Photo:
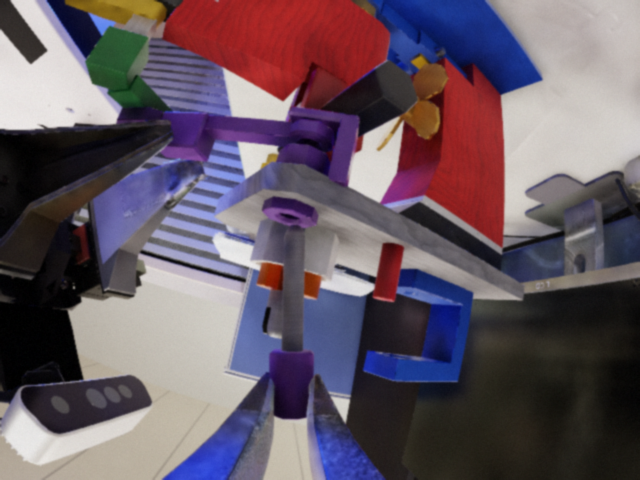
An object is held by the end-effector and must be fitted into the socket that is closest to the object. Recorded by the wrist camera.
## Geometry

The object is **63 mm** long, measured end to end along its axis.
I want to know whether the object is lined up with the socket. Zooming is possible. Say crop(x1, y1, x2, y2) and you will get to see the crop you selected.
crop(230, 210, 370, 350)
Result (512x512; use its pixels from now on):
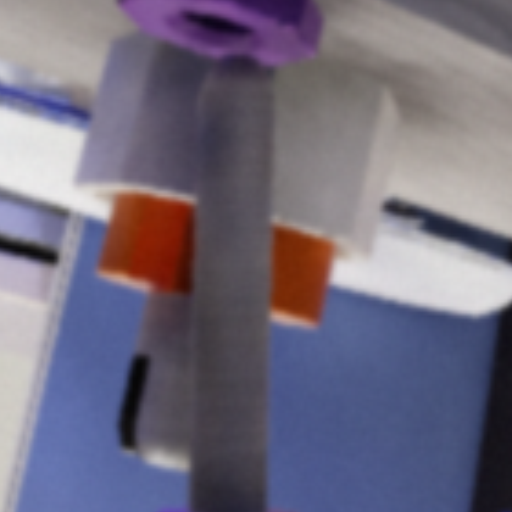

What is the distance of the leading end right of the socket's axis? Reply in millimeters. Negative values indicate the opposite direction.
2.7

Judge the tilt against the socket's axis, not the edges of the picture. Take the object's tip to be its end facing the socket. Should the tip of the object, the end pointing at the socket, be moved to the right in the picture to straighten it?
Yes

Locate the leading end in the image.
(238, 58)

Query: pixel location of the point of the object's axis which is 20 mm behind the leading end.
(232, 275)

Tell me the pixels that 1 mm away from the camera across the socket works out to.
2.9

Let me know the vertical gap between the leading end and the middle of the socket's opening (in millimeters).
2.2

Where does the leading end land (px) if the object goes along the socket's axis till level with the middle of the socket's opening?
(244, 36)
